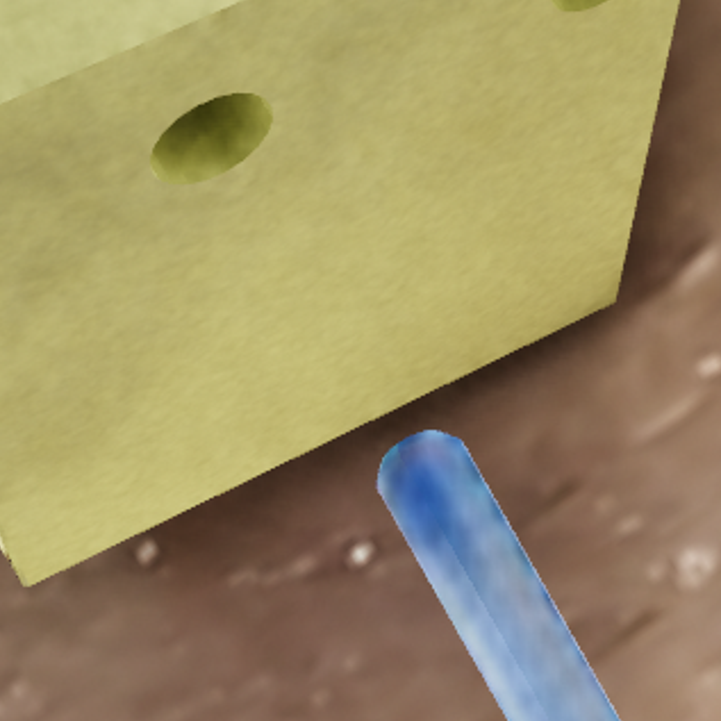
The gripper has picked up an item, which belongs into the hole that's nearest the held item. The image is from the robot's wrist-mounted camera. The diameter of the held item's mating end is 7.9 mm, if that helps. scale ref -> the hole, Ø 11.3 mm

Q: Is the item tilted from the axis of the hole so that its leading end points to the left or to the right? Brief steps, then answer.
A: Leading end at (412, 451)
20 mm back along its center line: (530, 660)
If it were straight, that would be at (538, 660)
The difference has a component of 7.0 px to the left
At about 12.28 px/mm, that's 7.0 / 12.28 = 0.6 mm
Its rear end leans asin(0.6 / 20) = 2° that way, so its leading end points to the right
=> right
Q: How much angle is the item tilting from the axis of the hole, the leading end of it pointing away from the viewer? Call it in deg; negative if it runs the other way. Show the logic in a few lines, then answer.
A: If it were straight, the item would be seen about 70° from end-on
It's seen about 67° from end-on
Its rear end leans 70 - 67 = 3° toward the viewer, so its leading end points away from the viewer
=> 3
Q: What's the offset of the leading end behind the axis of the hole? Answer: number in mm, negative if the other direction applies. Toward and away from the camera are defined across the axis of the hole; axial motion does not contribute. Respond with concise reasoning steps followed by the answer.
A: Leading end at (412, 451), hole at (212, 139)
Gap along the axis ≈ 32.2 mm
Pushed straight in, it lands at (209, 114)
Its miss has a component of 22.5 px toward the viewer
Scale that way ≈ 6.45 px/mm
Offset = 22.5 / 6.45 = 3.5 mm
=> -3.5
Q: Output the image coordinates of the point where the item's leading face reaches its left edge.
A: (369, 475)
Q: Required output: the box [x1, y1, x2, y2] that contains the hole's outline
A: [149, 93, 272, 184]
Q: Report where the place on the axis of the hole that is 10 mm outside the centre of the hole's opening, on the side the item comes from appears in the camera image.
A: (273, 241)
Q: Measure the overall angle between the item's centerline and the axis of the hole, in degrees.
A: 4°
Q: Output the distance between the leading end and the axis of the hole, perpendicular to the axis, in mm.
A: 3.6 mm
